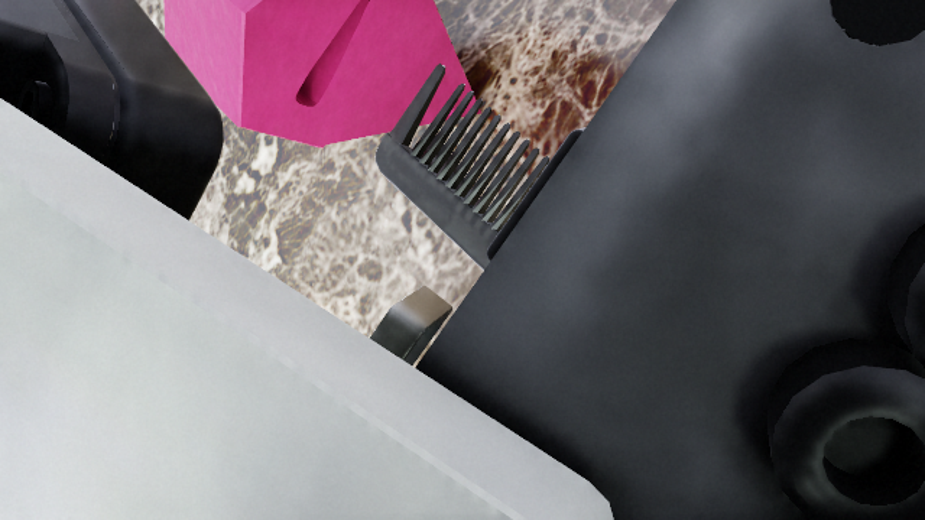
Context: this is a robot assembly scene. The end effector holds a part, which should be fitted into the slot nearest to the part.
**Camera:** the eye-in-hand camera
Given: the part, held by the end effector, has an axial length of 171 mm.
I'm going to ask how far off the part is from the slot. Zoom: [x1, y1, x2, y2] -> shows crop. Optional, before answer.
[200, 0, 510, 310]
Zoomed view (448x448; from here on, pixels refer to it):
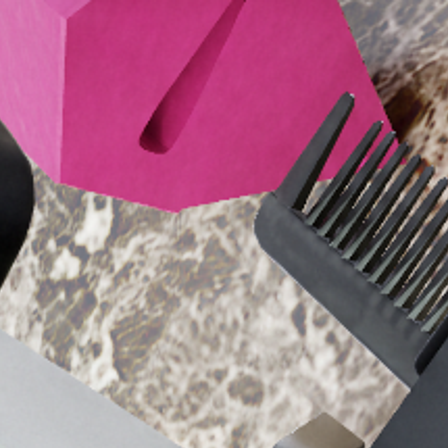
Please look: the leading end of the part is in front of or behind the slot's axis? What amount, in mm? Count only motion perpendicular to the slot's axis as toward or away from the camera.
4.5 mm in front
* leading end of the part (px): (298, 163)
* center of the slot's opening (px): (195, 74)
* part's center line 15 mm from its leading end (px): (367, 222)
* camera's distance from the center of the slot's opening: 18.8 cm
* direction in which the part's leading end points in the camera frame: [-0.66, -0.63, 0.41]
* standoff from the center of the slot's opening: 28.9 mm
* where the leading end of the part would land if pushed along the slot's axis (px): (179, 62)
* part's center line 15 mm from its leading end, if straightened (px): (367, 221)
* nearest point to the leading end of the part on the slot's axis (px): (312, 173)
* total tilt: 1 degree
